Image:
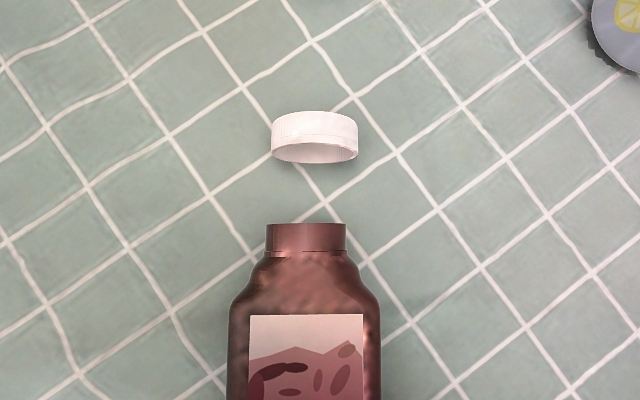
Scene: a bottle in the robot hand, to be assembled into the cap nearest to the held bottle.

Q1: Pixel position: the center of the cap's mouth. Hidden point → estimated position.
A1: (314, 154)

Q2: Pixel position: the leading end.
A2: (306, 224)

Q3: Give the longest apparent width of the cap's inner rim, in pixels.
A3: 78 px

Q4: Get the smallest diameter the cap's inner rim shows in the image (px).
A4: 19 px

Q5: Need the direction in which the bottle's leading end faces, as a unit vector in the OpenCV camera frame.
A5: [-0.01, -0.99, 0.12]

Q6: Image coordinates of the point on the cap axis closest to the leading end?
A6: (314, 224)

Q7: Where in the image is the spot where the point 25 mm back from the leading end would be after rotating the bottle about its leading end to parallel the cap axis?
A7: (305, 280)

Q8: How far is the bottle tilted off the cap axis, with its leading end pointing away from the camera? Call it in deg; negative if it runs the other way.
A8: 1

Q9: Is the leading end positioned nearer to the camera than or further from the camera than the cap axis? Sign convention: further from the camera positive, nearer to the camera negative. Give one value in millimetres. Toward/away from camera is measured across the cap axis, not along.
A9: -2.4

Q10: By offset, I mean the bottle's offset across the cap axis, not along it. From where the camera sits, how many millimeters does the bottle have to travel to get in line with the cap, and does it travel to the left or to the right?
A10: 3.7 mm, to the right

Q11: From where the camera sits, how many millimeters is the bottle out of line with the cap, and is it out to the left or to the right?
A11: 3.7 mm, to the left

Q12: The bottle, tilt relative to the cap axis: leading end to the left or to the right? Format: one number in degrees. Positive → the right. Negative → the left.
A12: -1
